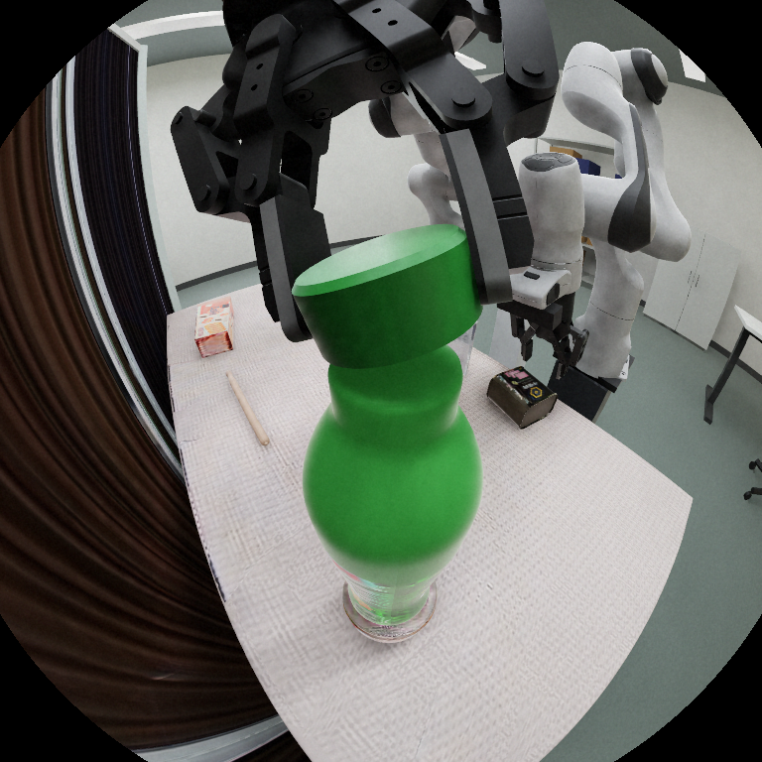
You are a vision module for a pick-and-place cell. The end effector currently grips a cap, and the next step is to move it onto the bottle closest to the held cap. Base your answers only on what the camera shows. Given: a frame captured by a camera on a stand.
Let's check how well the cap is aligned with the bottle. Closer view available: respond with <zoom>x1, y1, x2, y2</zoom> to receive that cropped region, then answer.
<zoom>250, 200, 480, 430</zoom>
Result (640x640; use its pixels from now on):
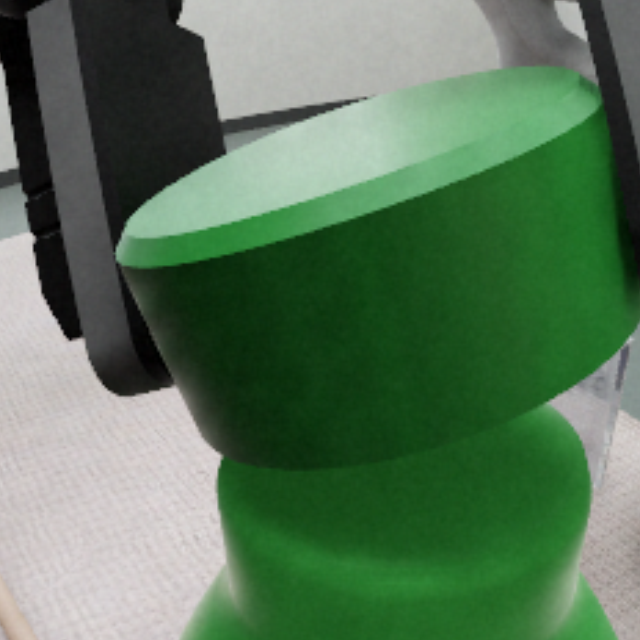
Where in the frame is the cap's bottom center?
(413, 329)
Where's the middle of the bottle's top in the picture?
(405, 447)
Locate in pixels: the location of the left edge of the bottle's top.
(219, 443)
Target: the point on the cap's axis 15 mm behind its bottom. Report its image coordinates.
(356, 164)
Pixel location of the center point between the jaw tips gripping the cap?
(403, 264)
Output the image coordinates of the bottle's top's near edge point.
(401, 575)
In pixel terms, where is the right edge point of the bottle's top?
(591, 452)
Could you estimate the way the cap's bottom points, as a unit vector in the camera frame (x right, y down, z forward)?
[0.32, 0.78, 0.53]
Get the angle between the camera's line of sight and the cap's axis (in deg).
67.4°
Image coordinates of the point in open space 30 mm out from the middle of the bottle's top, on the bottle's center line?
(409, 103)
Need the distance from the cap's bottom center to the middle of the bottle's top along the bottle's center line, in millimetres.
10 mm
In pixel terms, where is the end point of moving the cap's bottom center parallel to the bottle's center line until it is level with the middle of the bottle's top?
(411, 429)
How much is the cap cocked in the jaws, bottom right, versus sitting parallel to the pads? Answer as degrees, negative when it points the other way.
0.1
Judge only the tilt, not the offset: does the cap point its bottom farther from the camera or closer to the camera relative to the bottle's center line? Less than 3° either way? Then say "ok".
ok
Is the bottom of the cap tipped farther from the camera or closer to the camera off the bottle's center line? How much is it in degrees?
Closer, 2.4°
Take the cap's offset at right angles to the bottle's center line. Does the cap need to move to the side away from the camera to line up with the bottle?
No
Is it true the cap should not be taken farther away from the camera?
Yes
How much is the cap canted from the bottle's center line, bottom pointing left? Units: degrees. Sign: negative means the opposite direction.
-18.1
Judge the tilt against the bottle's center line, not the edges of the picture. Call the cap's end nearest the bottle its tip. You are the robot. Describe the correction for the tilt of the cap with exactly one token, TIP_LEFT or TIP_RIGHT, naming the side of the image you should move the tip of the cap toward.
TIP_LEFT
